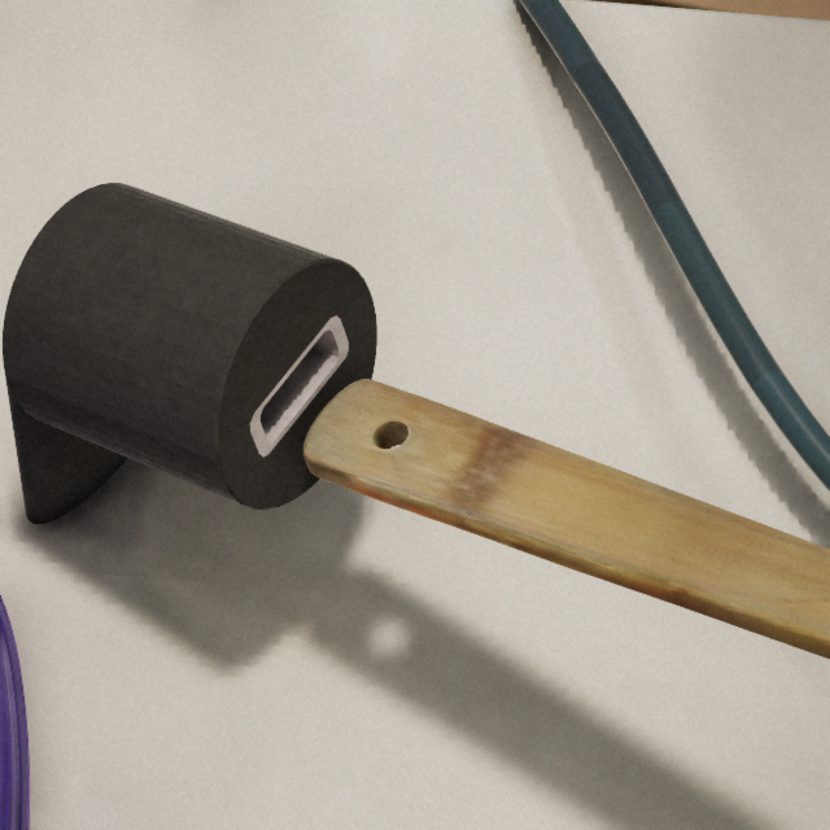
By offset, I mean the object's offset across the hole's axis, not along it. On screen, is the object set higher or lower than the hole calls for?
lower

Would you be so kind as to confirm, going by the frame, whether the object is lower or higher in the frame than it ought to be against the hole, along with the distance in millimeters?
Lower, 5.2 mm

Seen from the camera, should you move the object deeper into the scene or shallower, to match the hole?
Shallower

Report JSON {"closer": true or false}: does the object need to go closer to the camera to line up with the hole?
{"closer": true}

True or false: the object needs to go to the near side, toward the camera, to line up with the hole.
True
